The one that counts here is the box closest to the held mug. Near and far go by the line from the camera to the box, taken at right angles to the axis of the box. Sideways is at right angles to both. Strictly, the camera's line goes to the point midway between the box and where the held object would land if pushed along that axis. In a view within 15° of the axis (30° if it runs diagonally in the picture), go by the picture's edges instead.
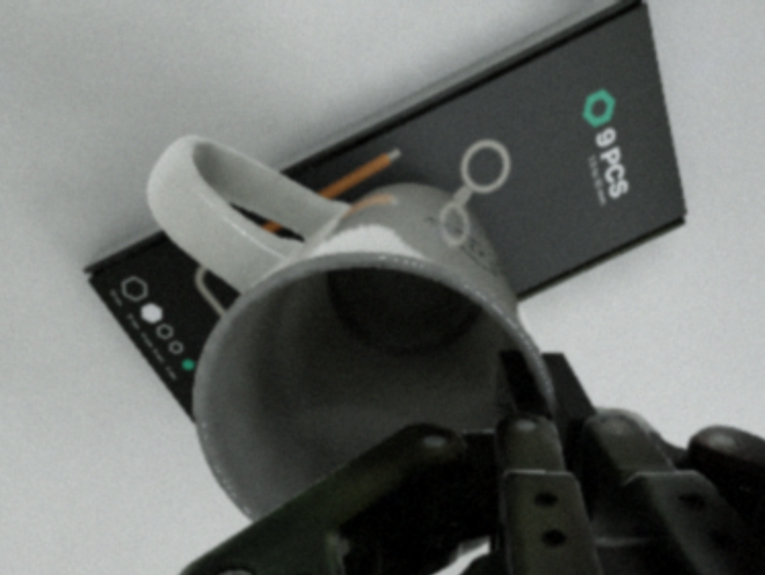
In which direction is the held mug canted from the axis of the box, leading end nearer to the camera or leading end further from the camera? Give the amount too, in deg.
Further, 9°
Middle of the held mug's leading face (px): (408, 272)
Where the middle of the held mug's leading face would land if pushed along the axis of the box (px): (400, 258)

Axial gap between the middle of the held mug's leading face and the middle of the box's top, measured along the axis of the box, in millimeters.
Can't tell exactly from this far: roughly 14 to 43 mm. A closer look would settle it.

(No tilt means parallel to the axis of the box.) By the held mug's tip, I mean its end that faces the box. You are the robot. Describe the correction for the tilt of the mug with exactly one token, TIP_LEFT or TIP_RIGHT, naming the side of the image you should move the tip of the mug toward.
TIP_LEFT

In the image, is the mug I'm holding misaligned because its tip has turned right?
Yes
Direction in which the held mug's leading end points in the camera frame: [0.08, -0.46, 0.89]
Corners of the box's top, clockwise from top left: (84, 280), (649, 0), (688, 215), (206, 442)

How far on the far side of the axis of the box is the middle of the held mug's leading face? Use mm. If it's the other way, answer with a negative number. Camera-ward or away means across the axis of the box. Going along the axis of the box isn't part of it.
4.2

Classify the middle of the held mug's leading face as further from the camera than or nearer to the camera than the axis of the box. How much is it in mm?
Further, 4.2 mm
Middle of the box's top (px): (403, 246)
